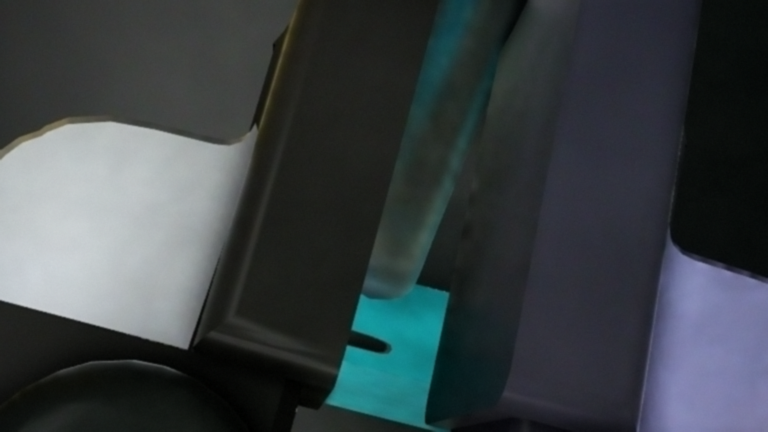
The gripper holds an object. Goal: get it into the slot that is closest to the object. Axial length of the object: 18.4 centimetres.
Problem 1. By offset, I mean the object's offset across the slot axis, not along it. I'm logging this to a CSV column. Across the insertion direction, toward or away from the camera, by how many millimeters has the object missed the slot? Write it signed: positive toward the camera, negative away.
-2.2

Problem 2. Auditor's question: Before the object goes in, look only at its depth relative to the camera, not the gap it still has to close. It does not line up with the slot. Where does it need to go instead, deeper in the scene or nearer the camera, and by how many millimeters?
Nearer the camera, 2.2 mm

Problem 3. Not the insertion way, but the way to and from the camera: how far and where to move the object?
2.2 mm closer to the camera

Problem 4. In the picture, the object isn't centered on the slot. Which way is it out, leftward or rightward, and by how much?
Rightward, 0.8 mm

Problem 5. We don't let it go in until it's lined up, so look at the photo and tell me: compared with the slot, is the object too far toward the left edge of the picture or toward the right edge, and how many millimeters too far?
Toward the right edge, 0.8 mm

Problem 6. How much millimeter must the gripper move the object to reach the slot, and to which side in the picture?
0.8 mm to the left

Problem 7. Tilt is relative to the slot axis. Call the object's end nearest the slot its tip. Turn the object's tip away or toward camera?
toward

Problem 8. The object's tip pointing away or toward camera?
away

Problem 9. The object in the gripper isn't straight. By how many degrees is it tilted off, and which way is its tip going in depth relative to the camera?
5°, tip away from the camera
